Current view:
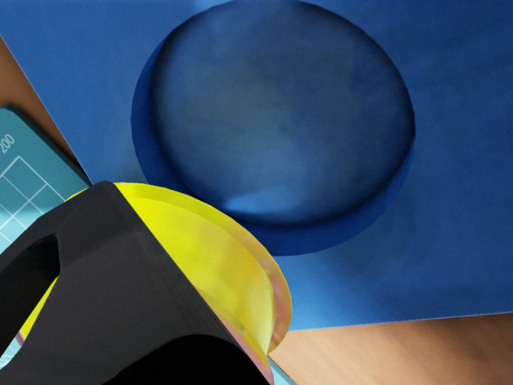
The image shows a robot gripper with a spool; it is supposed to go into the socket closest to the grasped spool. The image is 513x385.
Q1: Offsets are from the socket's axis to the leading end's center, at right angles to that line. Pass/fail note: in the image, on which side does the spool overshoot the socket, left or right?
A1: Left
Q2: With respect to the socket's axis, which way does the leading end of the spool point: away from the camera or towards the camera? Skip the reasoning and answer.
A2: Towards
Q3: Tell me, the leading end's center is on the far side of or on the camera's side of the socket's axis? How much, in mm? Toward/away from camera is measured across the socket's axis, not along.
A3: Far side, 22.4 mm
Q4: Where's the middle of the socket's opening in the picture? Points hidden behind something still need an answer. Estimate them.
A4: [259, 147]
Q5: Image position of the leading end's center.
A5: [162, 287]
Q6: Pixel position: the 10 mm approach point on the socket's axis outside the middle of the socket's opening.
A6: [246, 177]
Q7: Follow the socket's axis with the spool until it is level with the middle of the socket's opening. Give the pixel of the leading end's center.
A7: [196, 221]
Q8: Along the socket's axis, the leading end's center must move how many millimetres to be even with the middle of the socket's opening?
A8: 21.1 mm
